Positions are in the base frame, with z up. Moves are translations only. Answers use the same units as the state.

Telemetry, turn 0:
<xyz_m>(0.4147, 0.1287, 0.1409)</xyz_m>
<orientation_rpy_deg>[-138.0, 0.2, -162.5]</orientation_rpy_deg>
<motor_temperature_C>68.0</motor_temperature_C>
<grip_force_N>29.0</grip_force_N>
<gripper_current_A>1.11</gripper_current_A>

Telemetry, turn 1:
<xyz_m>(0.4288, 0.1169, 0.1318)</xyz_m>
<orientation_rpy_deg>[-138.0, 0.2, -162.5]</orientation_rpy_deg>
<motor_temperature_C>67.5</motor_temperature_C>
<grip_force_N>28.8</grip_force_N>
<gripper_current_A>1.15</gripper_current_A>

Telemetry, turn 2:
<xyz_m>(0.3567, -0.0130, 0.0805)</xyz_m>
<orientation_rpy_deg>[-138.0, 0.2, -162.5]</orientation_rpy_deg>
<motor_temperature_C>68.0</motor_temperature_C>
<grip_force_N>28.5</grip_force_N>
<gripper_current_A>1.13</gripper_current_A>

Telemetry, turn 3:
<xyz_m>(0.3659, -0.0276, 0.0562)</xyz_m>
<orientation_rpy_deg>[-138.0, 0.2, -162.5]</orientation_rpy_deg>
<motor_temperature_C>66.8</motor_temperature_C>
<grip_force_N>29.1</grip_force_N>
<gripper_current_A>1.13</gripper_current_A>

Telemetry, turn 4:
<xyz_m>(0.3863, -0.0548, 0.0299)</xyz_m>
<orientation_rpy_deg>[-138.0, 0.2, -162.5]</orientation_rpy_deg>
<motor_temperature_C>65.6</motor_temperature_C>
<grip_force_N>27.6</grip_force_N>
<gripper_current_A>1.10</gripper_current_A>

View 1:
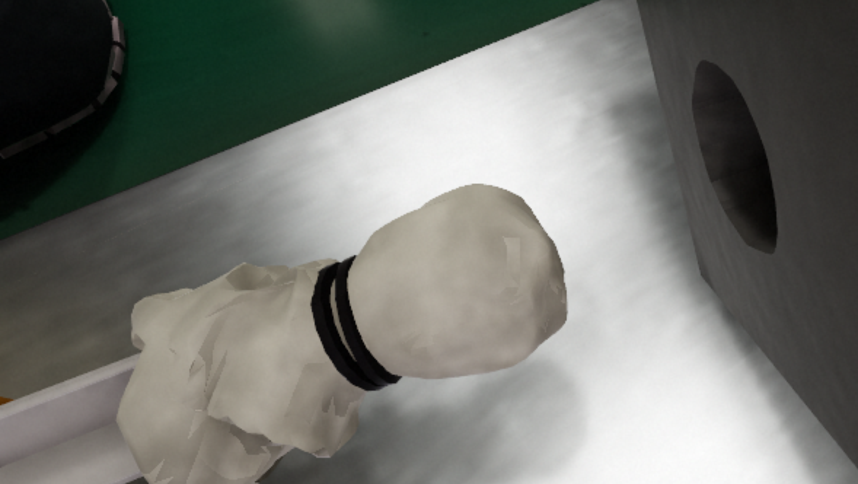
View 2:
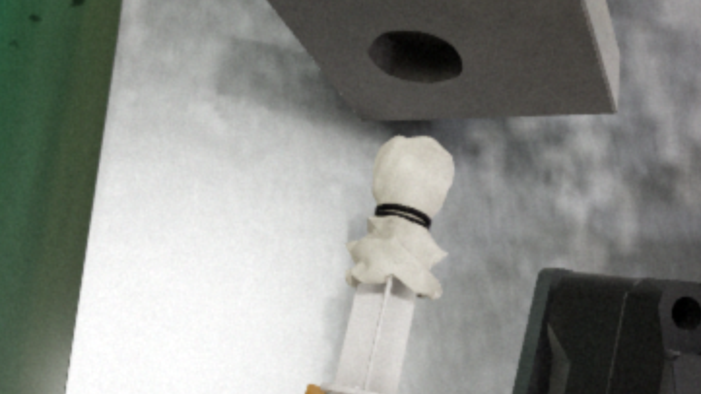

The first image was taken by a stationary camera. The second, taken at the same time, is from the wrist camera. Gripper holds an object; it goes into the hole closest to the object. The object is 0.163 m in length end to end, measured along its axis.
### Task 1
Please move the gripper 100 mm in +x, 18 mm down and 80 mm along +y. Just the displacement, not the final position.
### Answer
(0.1000, 0.0800, -0.0180)
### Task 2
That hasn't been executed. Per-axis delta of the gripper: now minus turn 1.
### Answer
(-0.0425, -0.1717, -0.1019)
